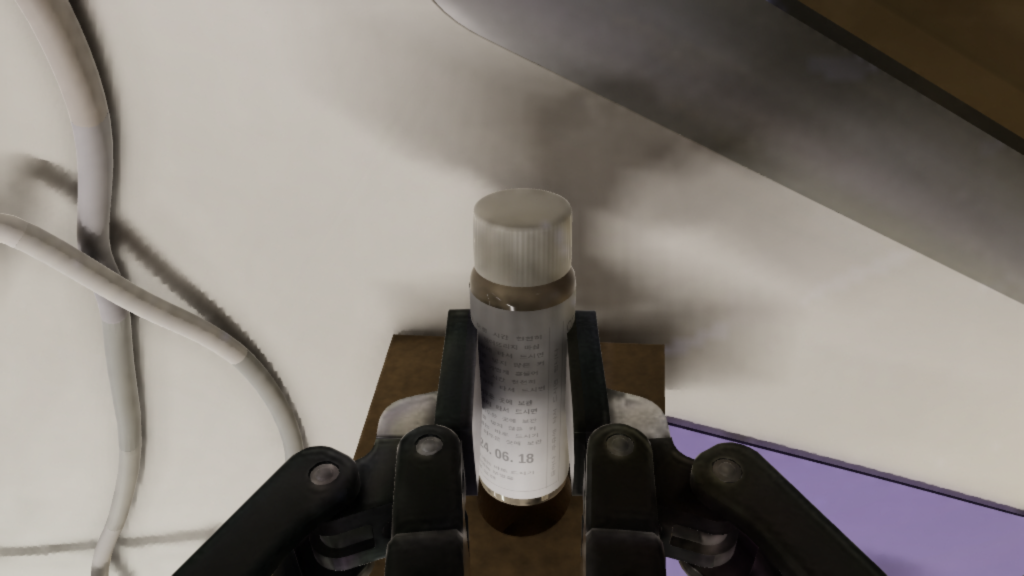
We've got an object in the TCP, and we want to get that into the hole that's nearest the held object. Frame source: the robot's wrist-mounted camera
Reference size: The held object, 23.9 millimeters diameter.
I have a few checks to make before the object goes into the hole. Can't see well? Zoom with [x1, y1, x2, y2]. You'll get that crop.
[210, 96, 690, 576]
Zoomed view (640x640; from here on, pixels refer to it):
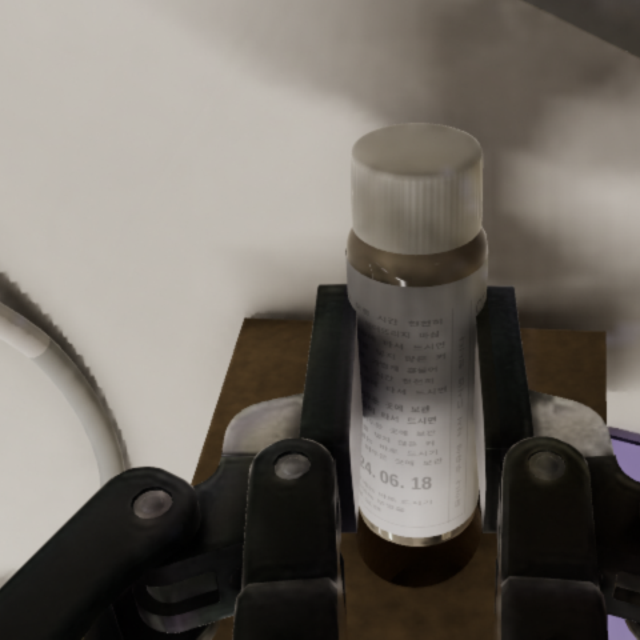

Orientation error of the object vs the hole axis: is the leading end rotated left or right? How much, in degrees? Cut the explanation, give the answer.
Left, 7°

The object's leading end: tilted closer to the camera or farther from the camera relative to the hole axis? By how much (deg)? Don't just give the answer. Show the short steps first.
If it were straight, the object would be seen about 30° from end-on
It's seen about 45° from end-on
Its rear end leans 45 - 30 = 15° farther from the camera, so its leading end points closer to the camera
So: Closer, 15°

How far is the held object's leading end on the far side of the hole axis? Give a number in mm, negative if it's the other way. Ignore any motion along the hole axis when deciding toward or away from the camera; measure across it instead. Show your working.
Leading end at [417, 505], hole at [417, 526]
Gap along the axis ≈ 5.0 mm
Pushed straight in, it lands at [419, 518]
Its miss has a component of 7.9 px farther from the camera
Scale that way ≈ 4.47 px/mm
Offset = 7.9 / 4.47 = 1.8 mm
So: 1.8

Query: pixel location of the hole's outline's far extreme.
[408, 472]

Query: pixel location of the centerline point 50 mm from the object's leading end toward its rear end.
[417, 294]

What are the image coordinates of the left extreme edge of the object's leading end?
[359, 511]

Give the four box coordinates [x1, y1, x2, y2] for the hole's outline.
[354, 471, 481, 587]

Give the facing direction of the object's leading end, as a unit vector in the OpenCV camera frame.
[0.01, 0.86, 0.51]

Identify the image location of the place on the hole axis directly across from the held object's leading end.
[415, 514]

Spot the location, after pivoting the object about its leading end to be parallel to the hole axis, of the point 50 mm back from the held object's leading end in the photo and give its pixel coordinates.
[388, 347]
